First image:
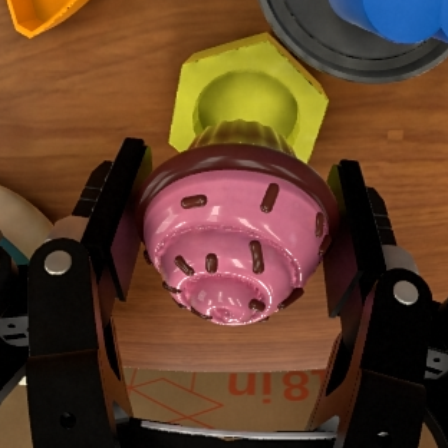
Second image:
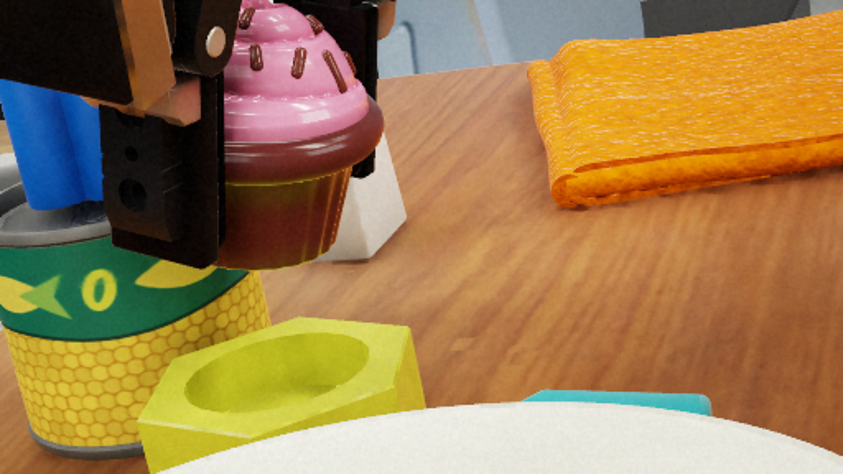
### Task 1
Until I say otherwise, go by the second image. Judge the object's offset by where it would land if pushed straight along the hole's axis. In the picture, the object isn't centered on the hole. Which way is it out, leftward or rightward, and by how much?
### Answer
Rightward, 1.8 mm
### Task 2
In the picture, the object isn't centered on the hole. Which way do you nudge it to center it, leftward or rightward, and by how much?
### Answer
Leftward, 1.8 mm
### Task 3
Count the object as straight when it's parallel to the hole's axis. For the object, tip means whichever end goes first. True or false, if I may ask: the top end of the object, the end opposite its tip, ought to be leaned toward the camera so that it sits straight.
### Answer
False
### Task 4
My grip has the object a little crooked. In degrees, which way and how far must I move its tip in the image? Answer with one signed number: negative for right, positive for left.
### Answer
-11°
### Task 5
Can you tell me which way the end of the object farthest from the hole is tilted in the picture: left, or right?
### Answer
Right
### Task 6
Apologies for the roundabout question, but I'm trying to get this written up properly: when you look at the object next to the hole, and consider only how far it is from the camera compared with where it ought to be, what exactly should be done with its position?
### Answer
Move it farther from the camera
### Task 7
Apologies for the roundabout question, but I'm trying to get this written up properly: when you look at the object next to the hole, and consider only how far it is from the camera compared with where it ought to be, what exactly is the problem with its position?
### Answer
It's too close to the camera
